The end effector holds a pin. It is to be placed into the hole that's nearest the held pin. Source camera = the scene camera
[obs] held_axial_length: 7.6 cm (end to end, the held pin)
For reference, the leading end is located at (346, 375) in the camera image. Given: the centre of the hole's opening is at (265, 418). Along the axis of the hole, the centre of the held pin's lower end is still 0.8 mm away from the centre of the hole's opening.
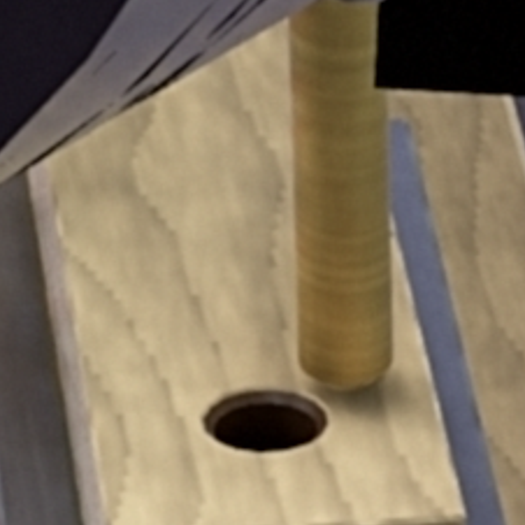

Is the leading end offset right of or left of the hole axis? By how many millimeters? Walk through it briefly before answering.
Leading end at (346, 375), hole at (265, 418)
Gap along the axis ≈ 0.8 mm
Pushed straight in, it lands at (346, 385)
Its miss has a component of 81.0 px right
Scale that way ≈ 16.05 px/mm
Offset = 81.0 / 16.05 = 5.0 mm
So: 5.0 mm right
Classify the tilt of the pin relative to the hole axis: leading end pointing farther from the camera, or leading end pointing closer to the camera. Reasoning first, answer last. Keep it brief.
If it were straight, the pin would be seen about 59° from end-on
It's seen about 53° from end-on
Its rear end leans 59 - 53 = 6° closer to the camera, so its leading end points farther from the camera
So: farther
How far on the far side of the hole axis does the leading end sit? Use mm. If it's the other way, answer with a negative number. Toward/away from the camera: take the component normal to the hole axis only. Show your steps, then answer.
Leading end at (346, 375), hole at (265, 418)
Gap along the axis ≈ 0.8 mm
Pushed straight in, it lands at (346, 385)
Its miss has a component of 32.5 px farther from the camera
Scale that way ≈ 8.19 px/mm
Offset = 32.5 / 8.19 = 4.0 mm
So: 4.0
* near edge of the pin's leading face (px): (346, 403)
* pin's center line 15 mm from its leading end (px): (341, 178)
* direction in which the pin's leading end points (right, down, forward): [0.07, 0.80, 0.60]
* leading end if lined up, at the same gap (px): (265, 408)
